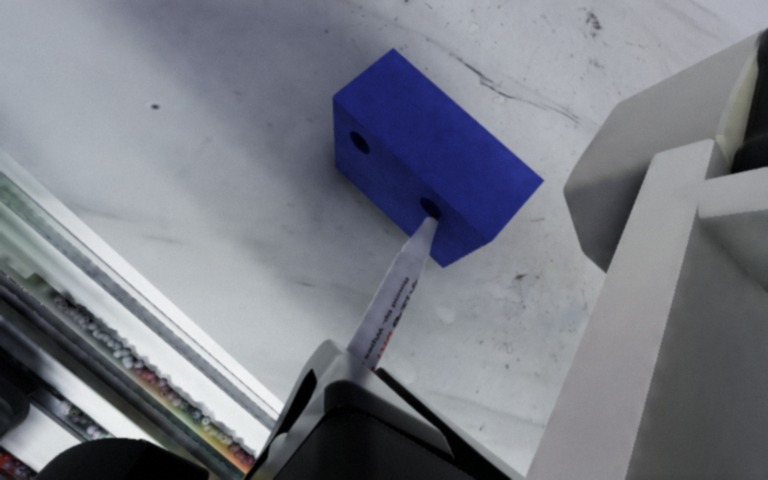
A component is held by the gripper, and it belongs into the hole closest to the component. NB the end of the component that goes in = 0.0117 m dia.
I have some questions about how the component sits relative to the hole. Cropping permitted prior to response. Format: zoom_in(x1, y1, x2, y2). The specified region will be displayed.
zoom_in(370, 170, 490, 290)
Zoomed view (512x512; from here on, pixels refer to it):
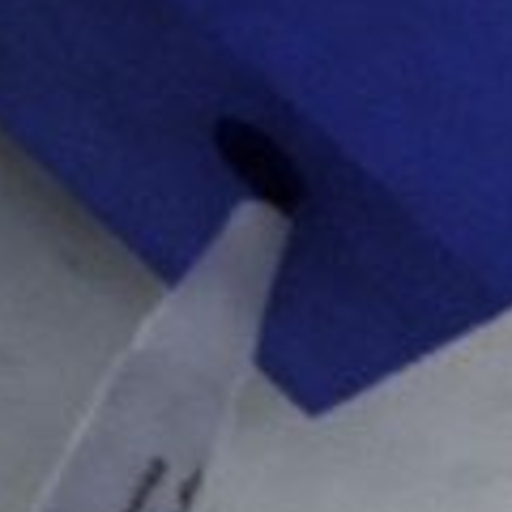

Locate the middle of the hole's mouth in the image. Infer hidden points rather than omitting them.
x=258, y=162

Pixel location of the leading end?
x=283, y=180

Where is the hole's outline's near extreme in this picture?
x=275, y=142

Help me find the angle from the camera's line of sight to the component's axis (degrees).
57°

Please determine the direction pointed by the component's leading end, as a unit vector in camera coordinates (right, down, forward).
[0.46, -0.79, 0.41]

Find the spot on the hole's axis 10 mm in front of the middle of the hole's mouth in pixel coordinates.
x=197, y=224

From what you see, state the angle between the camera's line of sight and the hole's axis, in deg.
65°

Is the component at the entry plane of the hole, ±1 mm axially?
yes

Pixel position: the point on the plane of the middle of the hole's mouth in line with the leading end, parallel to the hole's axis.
x=283, y=180

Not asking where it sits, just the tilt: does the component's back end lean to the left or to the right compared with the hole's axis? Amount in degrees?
right, 14°

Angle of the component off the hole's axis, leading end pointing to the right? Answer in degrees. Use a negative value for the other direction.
-14

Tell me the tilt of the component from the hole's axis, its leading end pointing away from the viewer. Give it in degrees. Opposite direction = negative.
9

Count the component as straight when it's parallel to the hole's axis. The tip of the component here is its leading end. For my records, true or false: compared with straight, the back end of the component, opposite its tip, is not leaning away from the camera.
True
